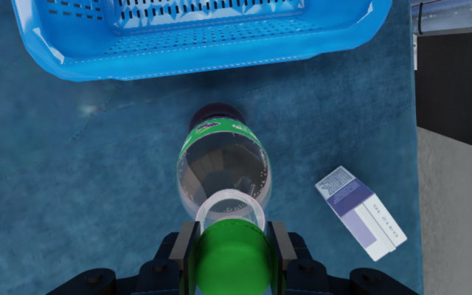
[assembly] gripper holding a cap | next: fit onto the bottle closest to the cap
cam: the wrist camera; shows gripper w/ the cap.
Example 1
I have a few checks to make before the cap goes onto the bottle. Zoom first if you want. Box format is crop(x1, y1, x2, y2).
crop(150, 175, 270, 295)
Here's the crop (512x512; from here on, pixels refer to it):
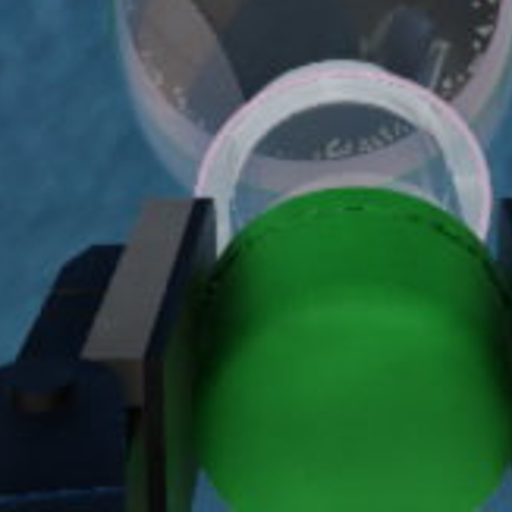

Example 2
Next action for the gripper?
Tilt the cap's rear end 4° right and 4° toward the camera, pivoting on its leading end. Move the cap 2 mm toward the camera. Then guide it straight on.
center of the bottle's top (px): (353, 286)
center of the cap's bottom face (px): (355, 319)
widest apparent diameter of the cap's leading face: 308 px
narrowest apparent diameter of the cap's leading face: 257 px
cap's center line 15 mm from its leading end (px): (356, 422)
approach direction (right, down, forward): [-0.08, -0.26, 0.96]
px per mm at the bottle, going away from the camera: 8.9
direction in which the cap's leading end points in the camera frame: [-0.01, -0.34, 0.94]
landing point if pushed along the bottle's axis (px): (354, 308)
